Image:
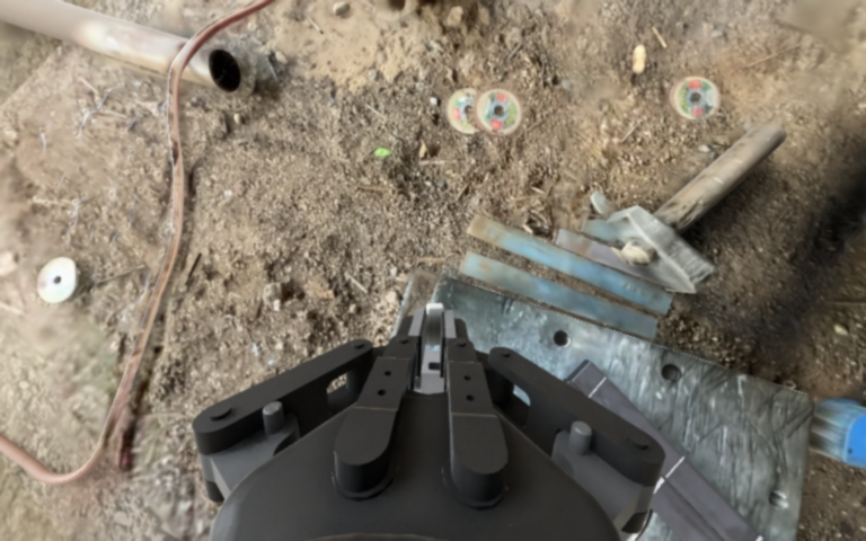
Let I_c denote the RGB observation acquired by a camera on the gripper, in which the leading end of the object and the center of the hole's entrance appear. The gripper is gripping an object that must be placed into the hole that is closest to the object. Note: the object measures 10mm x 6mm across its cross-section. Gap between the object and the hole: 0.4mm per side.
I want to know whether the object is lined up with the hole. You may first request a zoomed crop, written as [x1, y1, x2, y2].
[340, 290, 490, 440]
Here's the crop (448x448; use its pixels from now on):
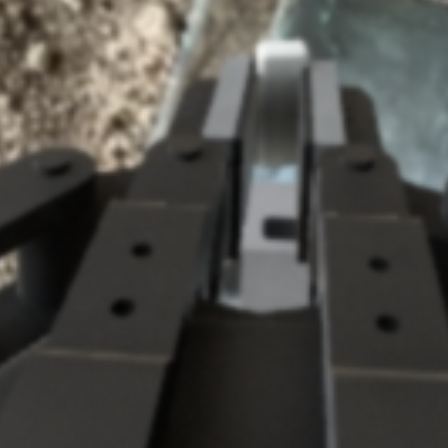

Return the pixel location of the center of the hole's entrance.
(287, 229)

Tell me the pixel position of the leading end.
(278, 161)

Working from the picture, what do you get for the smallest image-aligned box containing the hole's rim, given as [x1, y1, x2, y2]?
[263, 217, 311, 241]

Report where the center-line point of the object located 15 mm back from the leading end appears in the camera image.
(280, 101)

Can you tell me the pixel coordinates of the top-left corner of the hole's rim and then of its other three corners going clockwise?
(264, 217), (310, 219), (311, 241), (263, 238)

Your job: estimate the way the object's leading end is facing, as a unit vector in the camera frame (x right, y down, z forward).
[-0.03, 0.92, 0.39]

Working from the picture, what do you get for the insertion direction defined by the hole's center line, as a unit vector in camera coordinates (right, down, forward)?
[-0.04, 0.92, 0.39]

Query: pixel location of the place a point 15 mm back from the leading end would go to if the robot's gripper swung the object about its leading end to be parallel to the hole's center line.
(281, 101)

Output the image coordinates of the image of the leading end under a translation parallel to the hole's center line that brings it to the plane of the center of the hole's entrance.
(273, 254)

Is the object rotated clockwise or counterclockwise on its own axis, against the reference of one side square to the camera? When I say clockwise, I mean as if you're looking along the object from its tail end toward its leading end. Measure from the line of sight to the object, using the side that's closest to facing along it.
Counterclockwise

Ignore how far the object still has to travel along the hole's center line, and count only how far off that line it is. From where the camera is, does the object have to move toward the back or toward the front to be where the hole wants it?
back

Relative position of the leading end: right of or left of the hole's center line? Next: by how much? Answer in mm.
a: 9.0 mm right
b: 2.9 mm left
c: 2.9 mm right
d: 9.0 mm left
b

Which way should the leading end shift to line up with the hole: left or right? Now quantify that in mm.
2.9 mm right
